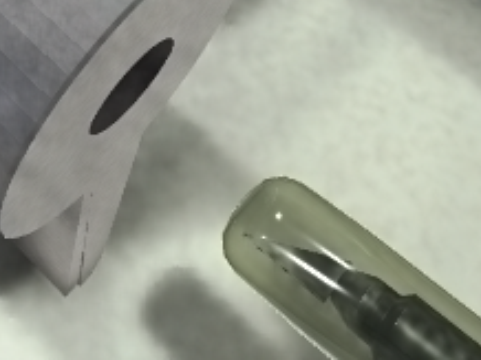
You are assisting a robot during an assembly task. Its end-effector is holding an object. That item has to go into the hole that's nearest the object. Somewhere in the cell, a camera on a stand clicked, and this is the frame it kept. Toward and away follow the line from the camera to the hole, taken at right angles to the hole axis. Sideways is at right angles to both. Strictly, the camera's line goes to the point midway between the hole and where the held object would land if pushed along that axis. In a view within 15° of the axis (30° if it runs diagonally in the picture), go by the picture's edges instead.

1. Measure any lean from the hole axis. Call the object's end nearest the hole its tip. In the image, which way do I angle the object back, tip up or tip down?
Tip up

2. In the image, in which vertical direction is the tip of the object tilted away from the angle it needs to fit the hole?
Down

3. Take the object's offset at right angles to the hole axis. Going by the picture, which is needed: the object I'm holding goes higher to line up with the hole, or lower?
higher

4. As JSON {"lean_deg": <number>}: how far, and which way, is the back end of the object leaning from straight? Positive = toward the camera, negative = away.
{"lean_deg": 7}

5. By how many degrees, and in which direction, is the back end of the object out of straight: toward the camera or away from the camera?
7°, toward the camera

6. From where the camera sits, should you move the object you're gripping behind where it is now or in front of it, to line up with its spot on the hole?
Behind

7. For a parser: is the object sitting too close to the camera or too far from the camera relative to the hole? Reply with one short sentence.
It is too close to the camera.
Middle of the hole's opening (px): (132, 86)
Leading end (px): (241, 203)
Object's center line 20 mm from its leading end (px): (400, 333)
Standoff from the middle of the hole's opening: 18.9 mm
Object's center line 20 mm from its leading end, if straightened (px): (393, 343)
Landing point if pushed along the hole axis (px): (117, 90)
